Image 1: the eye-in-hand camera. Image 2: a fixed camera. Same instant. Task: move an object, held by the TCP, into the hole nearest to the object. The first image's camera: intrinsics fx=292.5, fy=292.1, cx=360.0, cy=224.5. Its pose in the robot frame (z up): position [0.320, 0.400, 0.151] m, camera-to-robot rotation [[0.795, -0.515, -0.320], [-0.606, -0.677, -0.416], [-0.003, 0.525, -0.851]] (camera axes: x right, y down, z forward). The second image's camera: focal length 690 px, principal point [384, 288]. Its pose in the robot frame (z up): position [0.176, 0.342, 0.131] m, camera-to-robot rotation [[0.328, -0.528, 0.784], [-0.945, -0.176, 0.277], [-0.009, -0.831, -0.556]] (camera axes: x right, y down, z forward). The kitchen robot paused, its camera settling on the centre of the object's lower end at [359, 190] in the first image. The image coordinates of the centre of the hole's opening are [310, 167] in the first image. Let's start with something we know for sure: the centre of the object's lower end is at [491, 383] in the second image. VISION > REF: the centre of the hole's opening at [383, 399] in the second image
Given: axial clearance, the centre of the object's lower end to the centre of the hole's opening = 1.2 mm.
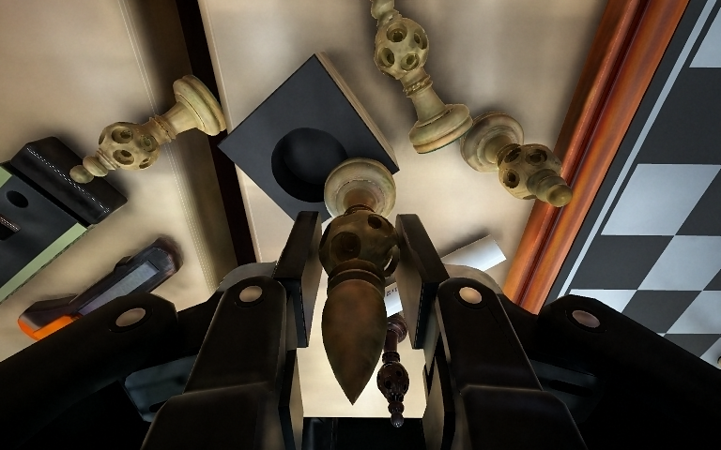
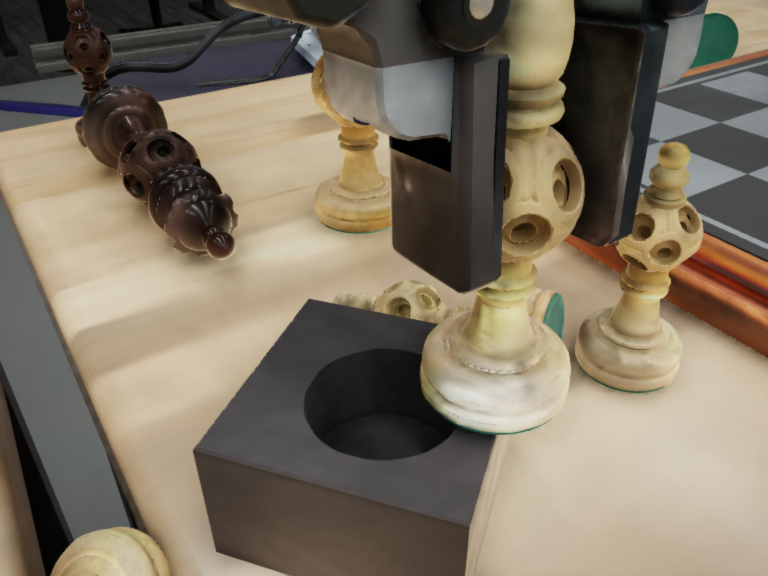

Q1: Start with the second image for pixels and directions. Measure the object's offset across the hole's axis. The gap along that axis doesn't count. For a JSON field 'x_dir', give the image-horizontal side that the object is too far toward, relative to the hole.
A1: right

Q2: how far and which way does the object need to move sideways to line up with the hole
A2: 22.4 mm left

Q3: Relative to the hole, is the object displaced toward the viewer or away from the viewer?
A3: Away from the viewer

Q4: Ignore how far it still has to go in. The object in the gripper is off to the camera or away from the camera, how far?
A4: Away from the camera, 5.5 mm.
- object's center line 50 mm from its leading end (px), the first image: [359, 262]
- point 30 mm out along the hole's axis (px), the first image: [297, 199]
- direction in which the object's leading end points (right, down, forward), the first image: [0.00, -0.53, 0.85]
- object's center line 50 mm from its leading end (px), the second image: [515, 161]
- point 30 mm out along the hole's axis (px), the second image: [382, 277]
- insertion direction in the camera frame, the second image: [0.01, 0.83, 0.56]
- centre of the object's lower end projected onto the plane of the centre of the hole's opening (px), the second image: [491, 387]
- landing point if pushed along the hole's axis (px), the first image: [359, 188]

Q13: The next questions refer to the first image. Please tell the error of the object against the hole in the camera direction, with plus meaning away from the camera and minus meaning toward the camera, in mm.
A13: +5.1 mm
